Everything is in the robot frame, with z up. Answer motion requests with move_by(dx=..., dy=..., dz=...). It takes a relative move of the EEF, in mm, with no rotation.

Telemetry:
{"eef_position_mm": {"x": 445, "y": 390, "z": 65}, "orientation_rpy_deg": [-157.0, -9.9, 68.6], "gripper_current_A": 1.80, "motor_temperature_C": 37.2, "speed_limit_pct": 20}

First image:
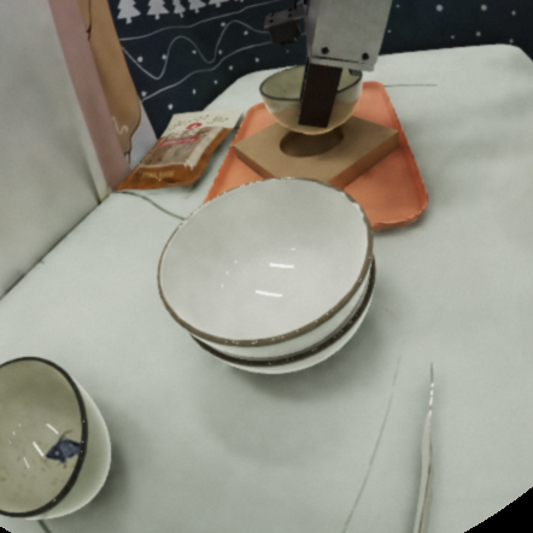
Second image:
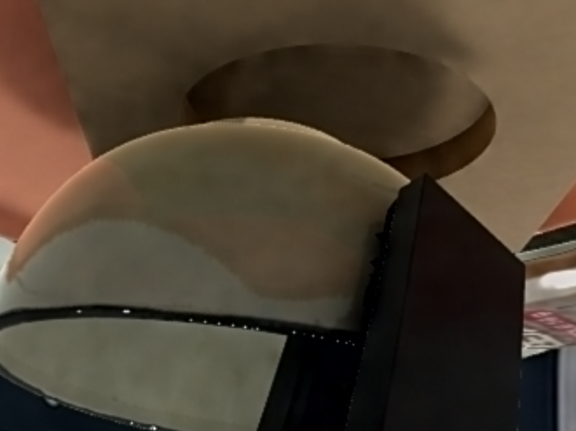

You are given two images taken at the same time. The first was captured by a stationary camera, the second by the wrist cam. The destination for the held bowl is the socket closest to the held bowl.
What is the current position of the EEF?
{"x": 445, "y": 390, "z": 65}

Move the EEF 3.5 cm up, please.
move_by(dx=0, dy=0, dz=35)
